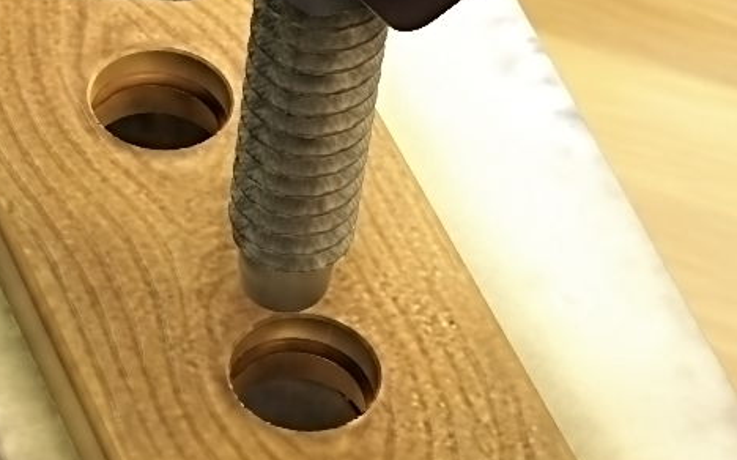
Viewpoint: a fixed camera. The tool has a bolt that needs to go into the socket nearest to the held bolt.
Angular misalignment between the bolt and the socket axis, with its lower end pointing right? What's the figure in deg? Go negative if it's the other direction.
-1
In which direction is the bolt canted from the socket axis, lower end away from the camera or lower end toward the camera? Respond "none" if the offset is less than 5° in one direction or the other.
none
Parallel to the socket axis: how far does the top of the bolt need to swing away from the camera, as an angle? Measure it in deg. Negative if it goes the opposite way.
0
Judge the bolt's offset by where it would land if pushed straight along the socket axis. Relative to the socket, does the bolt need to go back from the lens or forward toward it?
Forward toward the lens, 5.7 mm.
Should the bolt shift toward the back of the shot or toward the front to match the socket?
Toward the front
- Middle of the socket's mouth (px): (304, 371)
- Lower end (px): (282, 281)
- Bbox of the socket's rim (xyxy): [229, 315, 378, 429]
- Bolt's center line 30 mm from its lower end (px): (318, 39)
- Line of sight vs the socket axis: 41°
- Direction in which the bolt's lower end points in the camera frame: [-0.13, 0.61, 0.78]
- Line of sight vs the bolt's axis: 42°
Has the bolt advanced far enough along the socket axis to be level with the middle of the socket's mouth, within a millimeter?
No
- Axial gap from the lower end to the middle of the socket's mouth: 0.0054 m
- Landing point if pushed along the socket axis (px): (278, 321)
